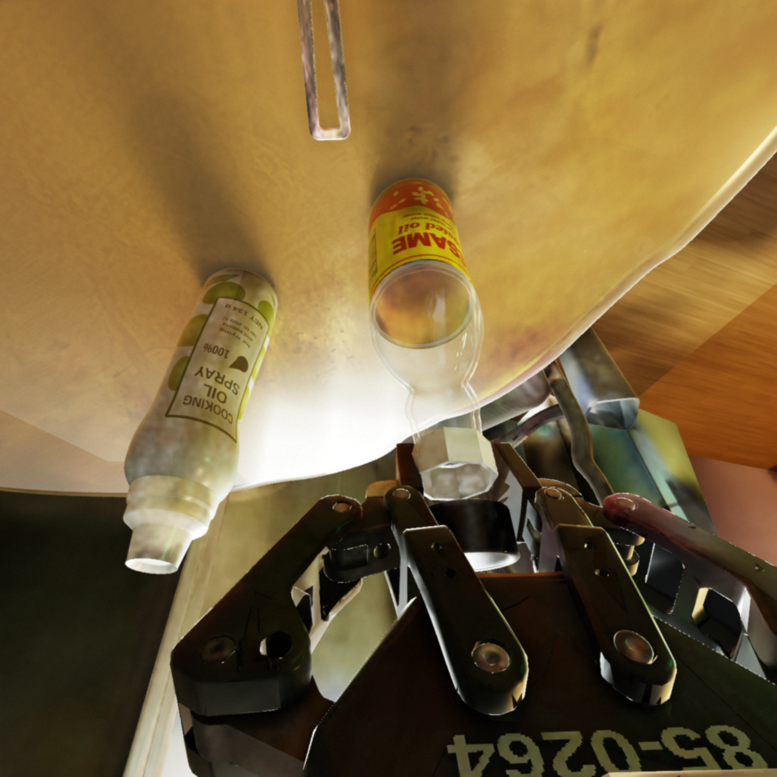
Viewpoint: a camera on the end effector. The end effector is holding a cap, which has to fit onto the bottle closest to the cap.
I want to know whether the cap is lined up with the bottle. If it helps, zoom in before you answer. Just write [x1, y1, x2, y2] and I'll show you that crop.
[360, 450, 530, 620]
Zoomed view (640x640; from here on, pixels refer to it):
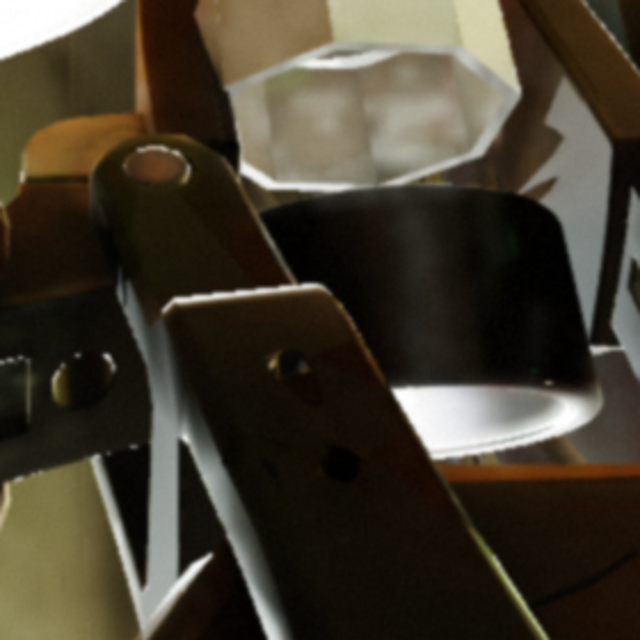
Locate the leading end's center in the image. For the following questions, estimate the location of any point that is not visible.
(378, 241)
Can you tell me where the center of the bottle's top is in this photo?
(359, 121)
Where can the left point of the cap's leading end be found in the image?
(197, 259)
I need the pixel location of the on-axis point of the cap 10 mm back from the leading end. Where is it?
(393, 348)
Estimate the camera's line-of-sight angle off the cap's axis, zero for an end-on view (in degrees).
73.4°
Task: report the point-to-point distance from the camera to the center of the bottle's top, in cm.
14.9 cm
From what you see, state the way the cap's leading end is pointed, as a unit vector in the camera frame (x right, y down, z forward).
[-0.04, -0.82, 0.57]
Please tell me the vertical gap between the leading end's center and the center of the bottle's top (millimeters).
6.7 mm
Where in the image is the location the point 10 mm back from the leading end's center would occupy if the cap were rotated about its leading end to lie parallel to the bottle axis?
(395, 343)
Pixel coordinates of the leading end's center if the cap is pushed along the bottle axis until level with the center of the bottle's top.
(367, 177)
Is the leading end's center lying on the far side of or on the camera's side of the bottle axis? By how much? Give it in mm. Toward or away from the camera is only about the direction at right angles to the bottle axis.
far side, 11.8 mm
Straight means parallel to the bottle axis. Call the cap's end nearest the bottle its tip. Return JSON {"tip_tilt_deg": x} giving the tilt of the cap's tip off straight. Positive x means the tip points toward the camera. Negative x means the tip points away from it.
{"tip_tilt_deg": 7.0}
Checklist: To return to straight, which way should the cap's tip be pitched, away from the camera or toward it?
The tip should be pitched 7.0° away from the camera.
